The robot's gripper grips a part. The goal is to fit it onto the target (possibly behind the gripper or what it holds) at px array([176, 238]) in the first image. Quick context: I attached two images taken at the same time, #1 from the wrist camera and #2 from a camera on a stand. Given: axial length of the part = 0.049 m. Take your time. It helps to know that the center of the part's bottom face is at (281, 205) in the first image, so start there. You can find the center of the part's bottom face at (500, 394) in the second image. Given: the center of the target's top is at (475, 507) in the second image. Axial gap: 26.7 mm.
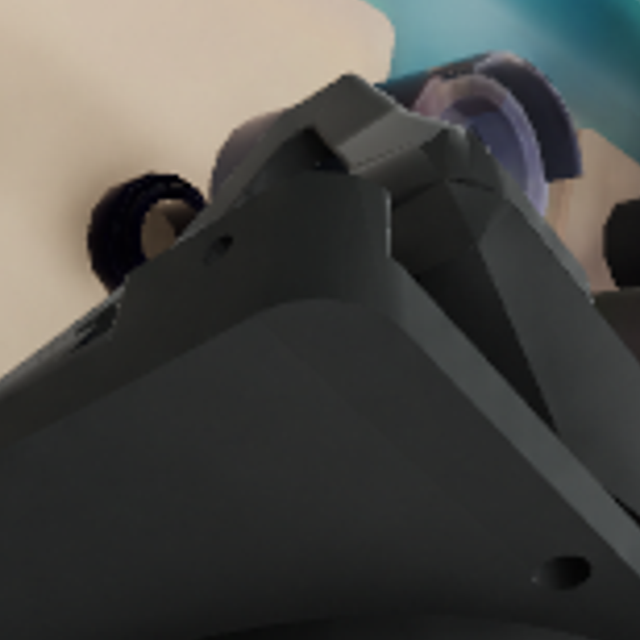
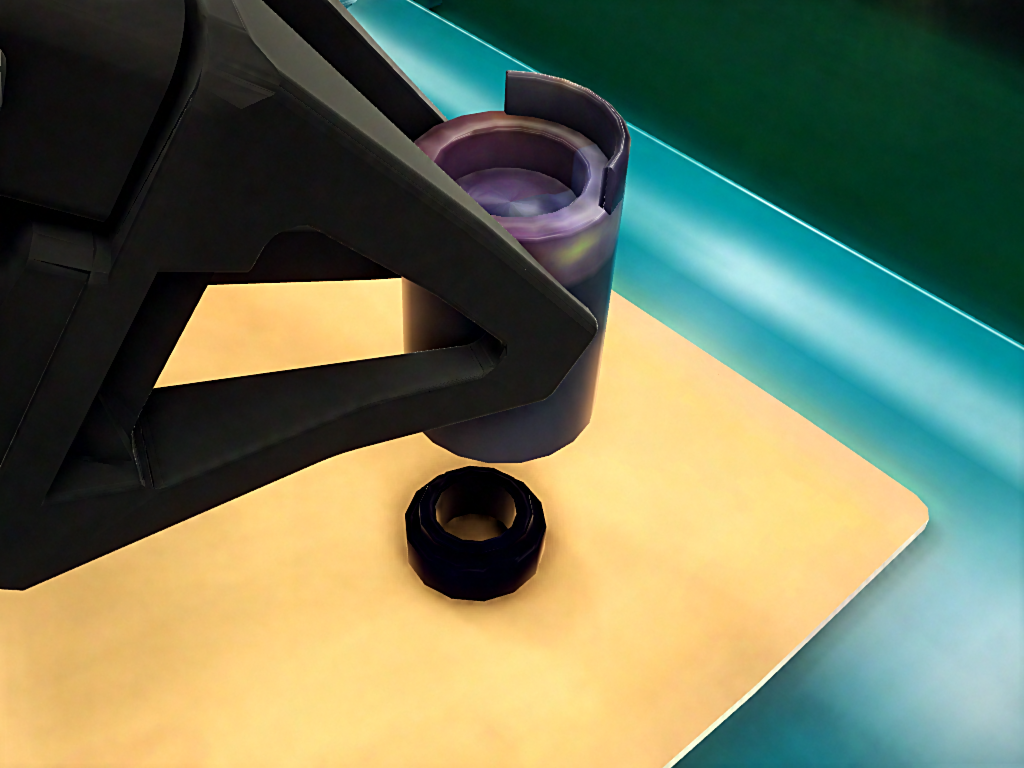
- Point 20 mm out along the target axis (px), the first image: (244, 226)
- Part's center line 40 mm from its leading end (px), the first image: (466, 171)
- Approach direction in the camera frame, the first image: [-0.62, 0.24, 0.74]
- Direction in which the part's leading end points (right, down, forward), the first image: [-0.64, 0.23, 0.74]
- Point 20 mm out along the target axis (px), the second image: (477, 428)
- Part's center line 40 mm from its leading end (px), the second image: (511, 188)
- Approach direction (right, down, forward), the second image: [-0.04, 0.72, 0.70]
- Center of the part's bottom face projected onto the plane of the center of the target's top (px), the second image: (495, 502)
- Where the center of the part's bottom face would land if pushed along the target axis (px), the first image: (187, 223)
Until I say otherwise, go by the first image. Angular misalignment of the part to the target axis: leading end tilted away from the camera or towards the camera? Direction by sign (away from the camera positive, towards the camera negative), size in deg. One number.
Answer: -1
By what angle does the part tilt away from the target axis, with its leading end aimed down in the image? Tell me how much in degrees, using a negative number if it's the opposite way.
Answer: -1
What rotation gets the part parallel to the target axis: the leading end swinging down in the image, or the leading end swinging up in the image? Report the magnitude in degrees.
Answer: Down, 1°
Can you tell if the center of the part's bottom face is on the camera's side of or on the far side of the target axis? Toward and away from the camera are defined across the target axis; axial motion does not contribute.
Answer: Far side
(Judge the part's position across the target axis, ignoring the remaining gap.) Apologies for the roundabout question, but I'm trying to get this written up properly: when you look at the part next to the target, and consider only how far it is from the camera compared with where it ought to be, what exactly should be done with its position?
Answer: Move it closer to the camera
